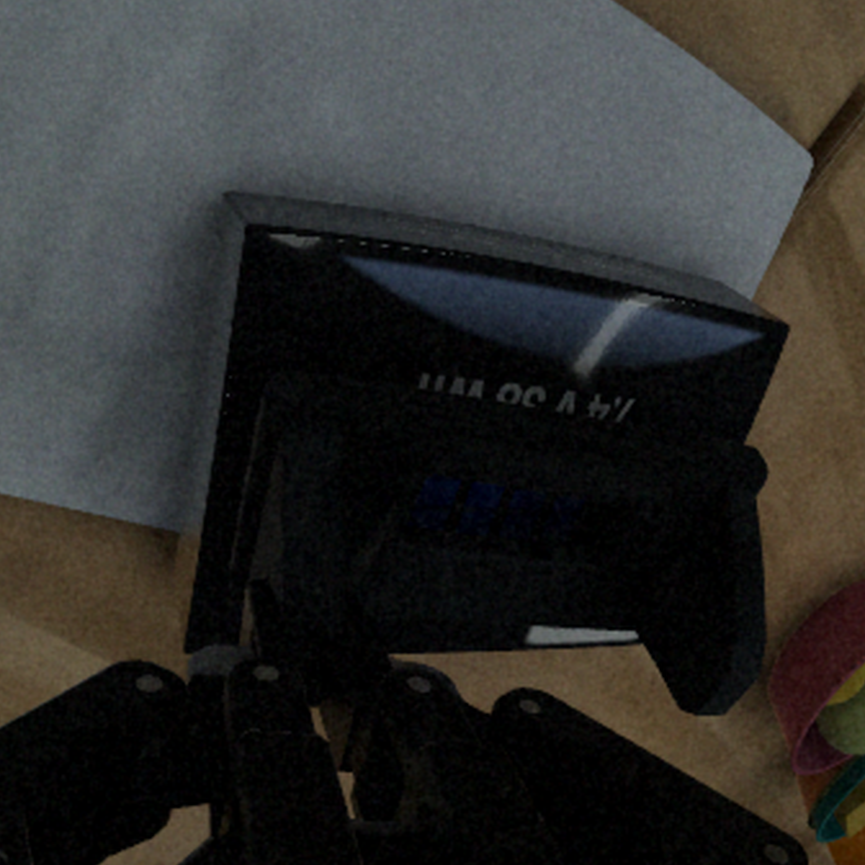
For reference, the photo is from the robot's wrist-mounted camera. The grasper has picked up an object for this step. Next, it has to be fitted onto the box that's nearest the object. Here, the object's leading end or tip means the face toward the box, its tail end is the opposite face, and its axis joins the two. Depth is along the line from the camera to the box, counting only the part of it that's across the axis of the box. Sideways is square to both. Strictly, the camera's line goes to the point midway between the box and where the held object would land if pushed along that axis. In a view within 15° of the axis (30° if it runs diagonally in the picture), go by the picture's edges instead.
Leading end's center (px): (507, 509)
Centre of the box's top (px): (513, 491)
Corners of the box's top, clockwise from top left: (249, 227), (793, 328), (644, 646), (185, 656)
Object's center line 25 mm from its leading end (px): (530, 586)
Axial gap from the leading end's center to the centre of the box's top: 19 mm
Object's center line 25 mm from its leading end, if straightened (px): (549, 571)
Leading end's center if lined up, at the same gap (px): (542, 531)
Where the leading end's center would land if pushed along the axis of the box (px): (478, 469)
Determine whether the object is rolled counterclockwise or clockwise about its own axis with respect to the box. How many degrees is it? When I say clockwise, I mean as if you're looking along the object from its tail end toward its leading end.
0°
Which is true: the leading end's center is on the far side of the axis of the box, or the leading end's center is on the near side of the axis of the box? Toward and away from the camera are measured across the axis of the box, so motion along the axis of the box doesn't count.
Near side
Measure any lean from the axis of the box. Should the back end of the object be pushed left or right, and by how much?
Right, 13°
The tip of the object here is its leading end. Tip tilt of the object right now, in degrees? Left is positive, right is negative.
-13°
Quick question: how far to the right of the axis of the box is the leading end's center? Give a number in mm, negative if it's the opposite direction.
-4
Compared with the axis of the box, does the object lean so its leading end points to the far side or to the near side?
Near side
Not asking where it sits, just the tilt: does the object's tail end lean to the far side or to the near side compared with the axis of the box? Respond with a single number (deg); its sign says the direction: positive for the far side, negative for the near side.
2
